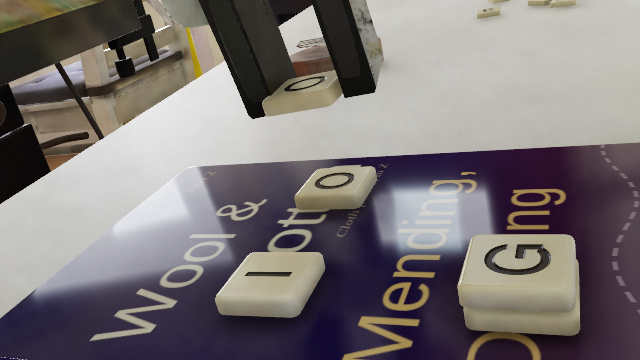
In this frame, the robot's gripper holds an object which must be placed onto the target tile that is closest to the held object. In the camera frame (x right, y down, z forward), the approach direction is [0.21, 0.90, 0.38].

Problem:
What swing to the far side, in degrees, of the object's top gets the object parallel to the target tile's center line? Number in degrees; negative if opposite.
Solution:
-0.6

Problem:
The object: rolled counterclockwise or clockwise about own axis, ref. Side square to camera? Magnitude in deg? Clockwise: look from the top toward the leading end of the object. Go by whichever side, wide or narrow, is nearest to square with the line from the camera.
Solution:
25.6° clockwise

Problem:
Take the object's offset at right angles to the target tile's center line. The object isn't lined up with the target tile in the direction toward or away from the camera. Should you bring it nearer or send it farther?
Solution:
Farther

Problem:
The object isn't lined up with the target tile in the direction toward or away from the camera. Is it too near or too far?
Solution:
Too near

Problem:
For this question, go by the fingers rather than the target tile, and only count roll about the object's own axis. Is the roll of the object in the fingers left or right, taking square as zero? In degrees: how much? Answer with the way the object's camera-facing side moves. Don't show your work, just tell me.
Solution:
5.3° left

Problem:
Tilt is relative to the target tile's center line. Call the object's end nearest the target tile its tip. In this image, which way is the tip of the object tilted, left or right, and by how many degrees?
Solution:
Right, 4.1 degrees

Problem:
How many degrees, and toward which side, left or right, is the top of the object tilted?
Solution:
4.1 degrees, left

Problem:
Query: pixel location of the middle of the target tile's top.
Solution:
[335, 180]

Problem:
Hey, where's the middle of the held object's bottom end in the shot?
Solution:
[310, 99]

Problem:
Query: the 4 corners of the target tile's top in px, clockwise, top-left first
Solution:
[315, 167], [376, 164], [356, 194], [291, 196]

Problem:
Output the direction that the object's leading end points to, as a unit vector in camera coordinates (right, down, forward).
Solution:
[0.28, 0.89, 0.37]

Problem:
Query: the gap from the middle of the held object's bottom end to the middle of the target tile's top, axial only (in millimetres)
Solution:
25.3

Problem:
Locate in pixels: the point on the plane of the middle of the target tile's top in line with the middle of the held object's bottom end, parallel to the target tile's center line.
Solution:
[329, 185]
